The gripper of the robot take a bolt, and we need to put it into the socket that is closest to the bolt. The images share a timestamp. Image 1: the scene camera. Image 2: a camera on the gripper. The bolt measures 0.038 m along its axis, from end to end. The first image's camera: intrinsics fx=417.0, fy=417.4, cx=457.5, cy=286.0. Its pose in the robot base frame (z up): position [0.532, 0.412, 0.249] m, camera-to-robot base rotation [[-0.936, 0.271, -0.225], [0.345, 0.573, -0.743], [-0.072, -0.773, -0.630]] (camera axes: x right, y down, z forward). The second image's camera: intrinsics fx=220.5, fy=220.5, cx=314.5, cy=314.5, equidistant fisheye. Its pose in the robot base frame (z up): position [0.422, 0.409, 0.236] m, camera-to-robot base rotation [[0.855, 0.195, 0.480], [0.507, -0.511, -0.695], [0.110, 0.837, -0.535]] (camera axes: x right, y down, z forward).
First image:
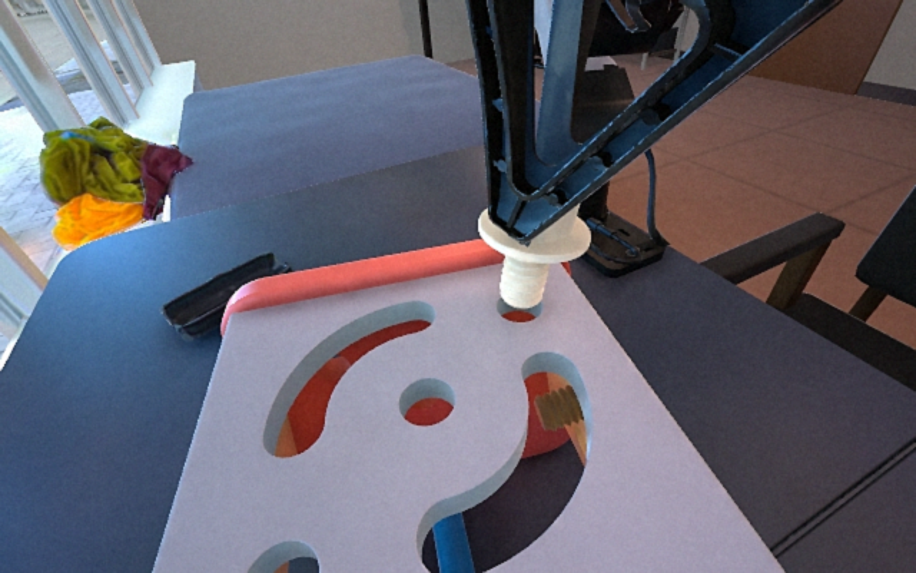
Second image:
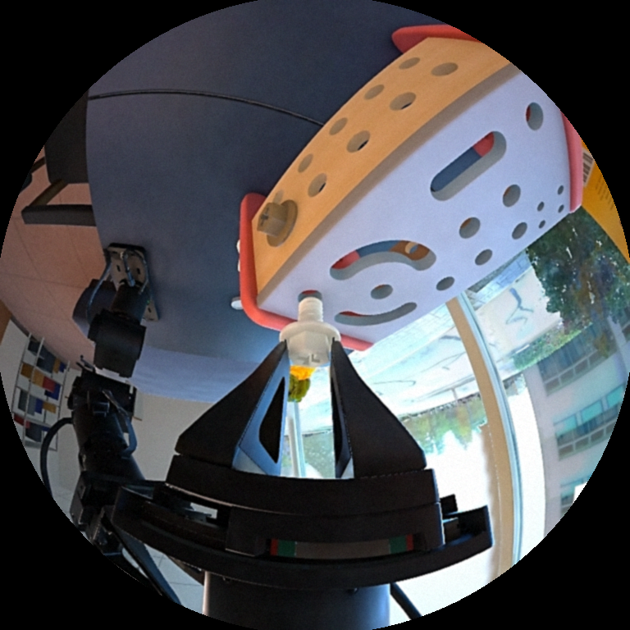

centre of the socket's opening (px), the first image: (519, 306)
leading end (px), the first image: (519, 298)
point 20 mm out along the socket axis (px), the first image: (520, 257)
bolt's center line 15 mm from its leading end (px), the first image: (527, 261)
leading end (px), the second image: (311, 302)
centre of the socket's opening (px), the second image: (309, 297)
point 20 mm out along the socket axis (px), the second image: (313, 325)
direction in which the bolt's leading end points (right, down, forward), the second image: [0.01, -0.79, 0.61]
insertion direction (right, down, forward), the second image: [-0.11, -0.84, 0.54]
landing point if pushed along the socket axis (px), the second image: (310, 297)
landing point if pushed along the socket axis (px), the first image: (519, 307)

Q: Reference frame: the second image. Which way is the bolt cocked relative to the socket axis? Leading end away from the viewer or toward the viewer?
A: away

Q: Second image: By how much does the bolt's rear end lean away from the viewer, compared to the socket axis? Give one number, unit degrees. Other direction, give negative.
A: -6

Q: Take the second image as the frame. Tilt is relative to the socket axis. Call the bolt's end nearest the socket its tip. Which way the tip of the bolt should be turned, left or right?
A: It should be turned to the left.

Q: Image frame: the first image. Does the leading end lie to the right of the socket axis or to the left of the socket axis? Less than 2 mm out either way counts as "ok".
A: ok
